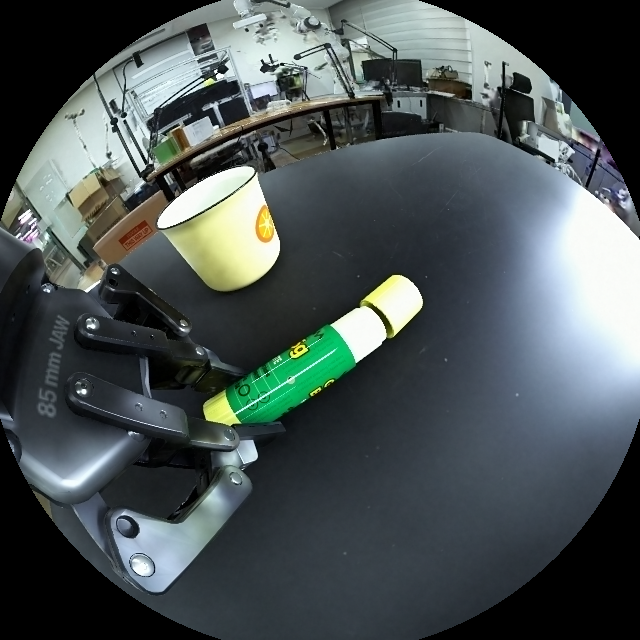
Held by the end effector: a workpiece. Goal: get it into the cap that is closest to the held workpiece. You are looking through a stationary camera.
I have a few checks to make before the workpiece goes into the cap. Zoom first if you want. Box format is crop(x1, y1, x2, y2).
crop(200, 260, 420, 480)
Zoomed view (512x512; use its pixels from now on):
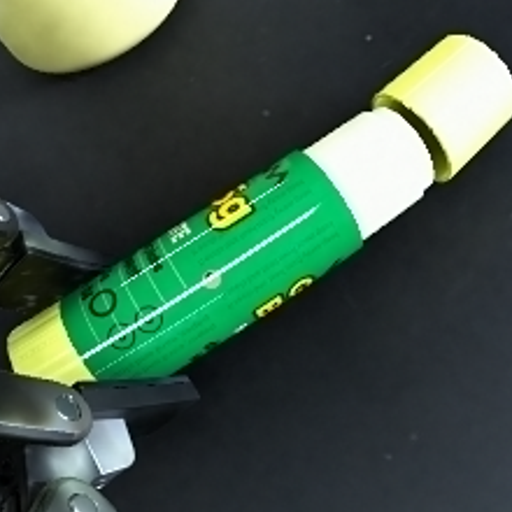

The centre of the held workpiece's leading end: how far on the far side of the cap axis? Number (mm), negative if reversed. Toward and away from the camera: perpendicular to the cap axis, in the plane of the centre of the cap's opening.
-1.9

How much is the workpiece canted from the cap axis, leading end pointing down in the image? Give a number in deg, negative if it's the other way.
6

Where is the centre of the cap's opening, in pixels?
(410, 139)

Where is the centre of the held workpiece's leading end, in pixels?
(403, 146)

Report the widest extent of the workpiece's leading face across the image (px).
94 px

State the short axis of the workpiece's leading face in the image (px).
37 px

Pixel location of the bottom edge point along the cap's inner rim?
(443, 178)

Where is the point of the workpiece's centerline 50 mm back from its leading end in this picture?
(244, 255)

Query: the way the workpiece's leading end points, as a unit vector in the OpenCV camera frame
[0.82, -0.52, 0.22]

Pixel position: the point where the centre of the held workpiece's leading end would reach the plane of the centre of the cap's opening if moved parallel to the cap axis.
(412, 138)
